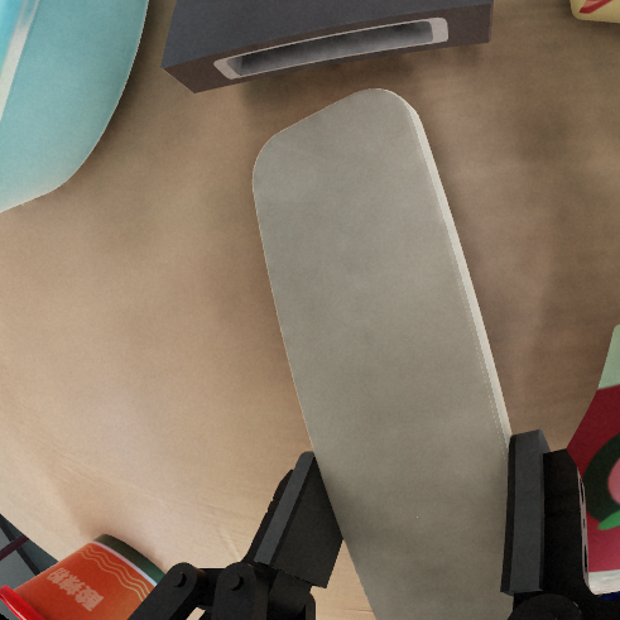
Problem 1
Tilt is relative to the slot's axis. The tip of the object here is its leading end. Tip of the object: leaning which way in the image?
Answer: Left
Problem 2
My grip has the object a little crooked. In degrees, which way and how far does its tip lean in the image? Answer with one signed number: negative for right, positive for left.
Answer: 11°
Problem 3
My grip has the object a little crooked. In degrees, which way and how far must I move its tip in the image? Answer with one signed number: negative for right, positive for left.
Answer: -11°
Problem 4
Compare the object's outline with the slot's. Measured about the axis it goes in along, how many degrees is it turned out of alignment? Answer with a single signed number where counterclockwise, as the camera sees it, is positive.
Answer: +16 degrees
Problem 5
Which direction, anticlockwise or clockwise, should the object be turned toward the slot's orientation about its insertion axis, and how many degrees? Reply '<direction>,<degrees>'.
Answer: clockwise,16
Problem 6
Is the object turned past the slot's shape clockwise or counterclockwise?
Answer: counterclockwise
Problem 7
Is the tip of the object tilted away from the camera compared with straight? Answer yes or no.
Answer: yes
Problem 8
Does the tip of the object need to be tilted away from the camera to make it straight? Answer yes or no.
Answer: no
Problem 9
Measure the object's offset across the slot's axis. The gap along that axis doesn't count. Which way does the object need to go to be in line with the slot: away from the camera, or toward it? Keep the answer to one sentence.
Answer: It needs to go toward the camera.
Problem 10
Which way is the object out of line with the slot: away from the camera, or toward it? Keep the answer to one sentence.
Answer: It is out of line away from the camera.
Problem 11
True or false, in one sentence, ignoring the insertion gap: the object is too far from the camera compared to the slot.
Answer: True, it is too far from the camera.
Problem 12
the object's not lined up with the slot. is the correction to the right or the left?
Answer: to the right
